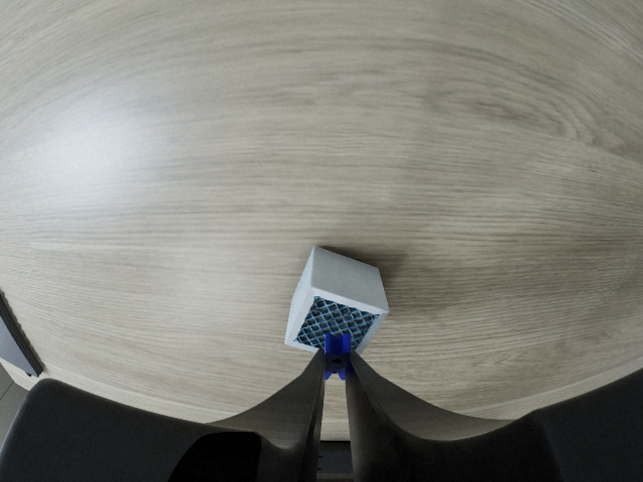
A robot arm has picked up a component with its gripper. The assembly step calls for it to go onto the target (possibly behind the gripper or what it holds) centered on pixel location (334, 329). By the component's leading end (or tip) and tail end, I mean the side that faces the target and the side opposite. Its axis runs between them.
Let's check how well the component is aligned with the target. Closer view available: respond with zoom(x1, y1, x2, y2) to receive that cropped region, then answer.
zoom(250, 260, 440, 450)
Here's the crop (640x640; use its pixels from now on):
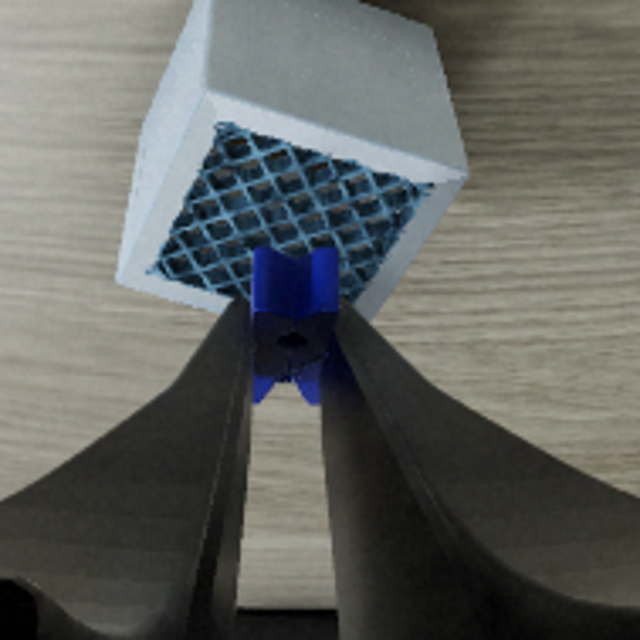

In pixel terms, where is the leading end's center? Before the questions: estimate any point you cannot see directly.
(286, 307)

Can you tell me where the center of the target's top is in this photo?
(285, 233)

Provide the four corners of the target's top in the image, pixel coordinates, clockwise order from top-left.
(201, 83), (475, 170), (353, 350), (111, 284)

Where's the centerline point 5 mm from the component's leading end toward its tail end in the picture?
(286, 344)

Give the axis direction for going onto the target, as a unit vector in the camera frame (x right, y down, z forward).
[0.02, -0.44, 0.90]

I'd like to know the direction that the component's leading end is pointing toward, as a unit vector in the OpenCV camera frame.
[0.03, -0.77, 0.64]

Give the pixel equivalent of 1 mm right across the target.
7.2

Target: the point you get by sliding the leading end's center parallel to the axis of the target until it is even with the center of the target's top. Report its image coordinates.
(285, 231)

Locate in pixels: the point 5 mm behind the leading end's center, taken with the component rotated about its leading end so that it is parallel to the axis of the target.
(287, 336)

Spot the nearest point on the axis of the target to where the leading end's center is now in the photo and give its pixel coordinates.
(287, 309)

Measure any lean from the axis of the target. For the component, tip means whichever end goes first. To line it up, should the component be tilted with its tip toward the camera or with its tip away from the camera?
Tilt it 24° with its tip away from the camera.

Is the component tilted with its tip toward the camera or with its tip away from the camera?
It's tilted 24° with its tip toward the camera.
